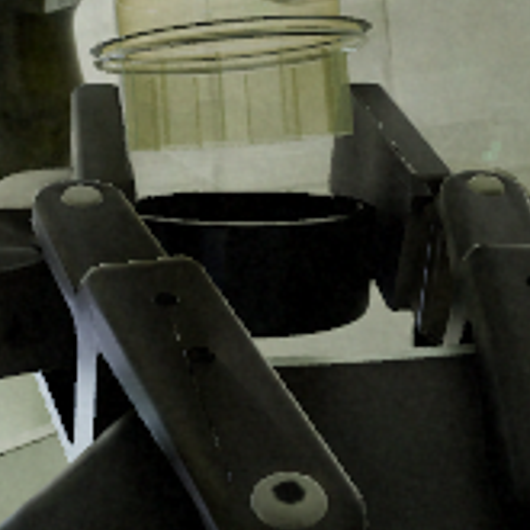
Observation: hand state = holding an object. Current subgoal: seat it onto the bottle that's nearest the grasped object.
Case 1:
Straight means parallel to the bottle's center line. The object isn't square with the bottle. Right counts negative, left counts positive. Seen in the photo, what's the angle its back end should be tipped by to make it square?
-5°
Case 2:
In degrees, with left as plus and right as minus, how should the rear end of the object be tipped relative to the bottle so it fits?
-5°
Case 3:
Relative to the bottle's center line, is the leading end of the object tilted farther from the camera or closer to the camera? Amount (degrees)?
6 degrees closer
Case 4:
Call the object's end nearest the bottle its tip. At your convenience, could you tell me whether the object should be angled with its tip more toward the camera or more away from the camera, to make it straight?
Away
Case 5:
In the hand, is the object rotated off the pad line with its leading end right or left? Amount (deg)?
0 degrees
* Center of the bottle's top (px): (239, 143)
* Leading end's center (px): (243, 204)
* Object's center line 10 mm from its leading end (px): (241, 269)
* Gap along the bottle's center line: 9.2 mm
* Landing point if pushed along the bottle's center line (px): (238, 143)
